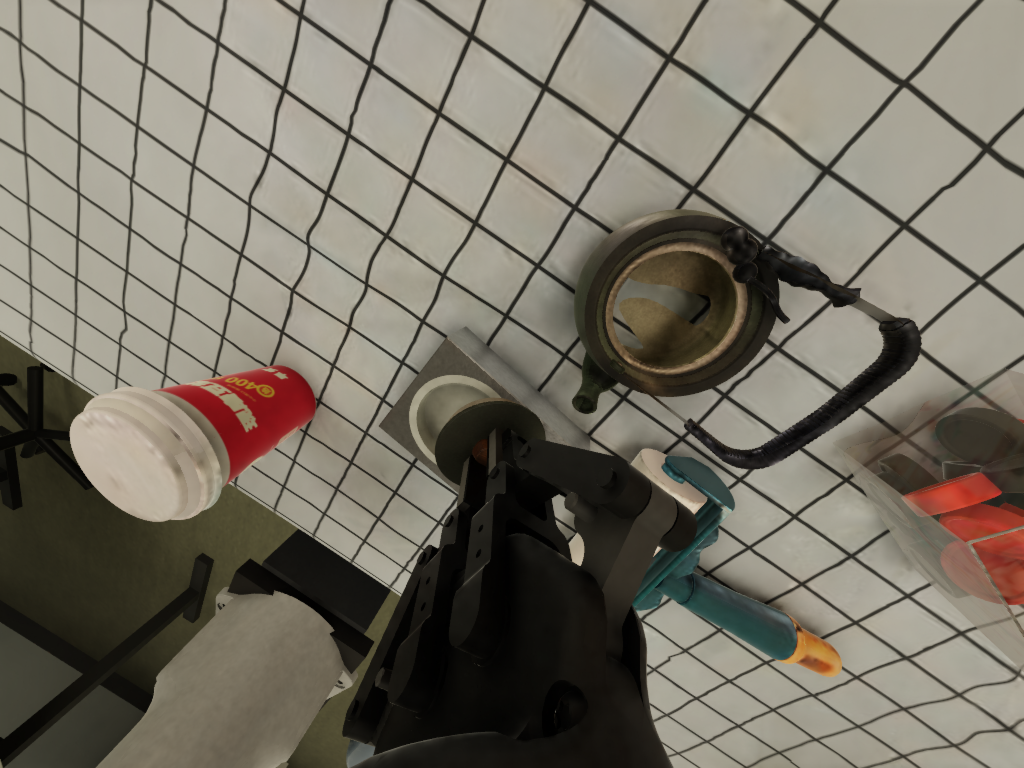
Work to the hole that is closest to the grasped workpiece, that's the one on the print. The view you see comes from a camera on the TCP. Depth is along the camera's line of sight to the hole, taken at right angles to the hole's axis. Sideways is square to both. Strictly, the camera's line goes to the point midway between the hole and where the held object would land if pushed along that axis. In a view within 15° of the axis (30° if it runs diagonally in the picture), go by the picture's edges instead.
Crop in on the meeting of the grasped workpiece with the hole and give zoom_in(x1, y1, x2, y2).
zoom_in(310, 270, 620, 580)
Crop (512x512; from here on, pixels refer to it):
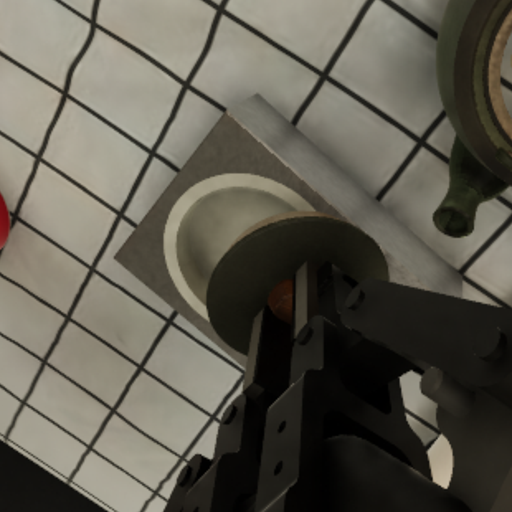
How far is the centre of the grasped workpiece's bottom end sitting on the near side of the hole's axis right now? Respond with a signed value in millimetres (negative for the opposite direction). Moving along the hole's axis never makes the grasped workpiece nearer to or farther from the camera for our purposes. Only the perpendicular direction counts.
20.4
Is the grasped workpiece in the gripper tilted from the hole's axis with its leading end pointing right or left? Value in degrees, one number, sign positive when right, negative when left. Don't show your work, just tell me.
-26
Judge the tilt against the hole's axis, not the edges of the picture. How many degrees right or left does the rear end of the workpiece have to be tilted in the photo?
26° left.
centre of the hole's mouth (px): [248, 260]
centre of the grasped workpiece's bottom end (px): [294, 272]
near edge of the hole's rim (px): [286, 201]
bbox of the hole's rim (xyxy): [176, 186, 325, 327]
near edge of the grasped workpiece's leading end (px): [332, 214]
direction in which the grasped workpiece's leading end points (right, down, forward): [-0.22, -0.50, 0.84]
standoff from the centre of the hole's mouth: 20.4 mm
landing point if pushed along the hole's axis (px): [309, 247]
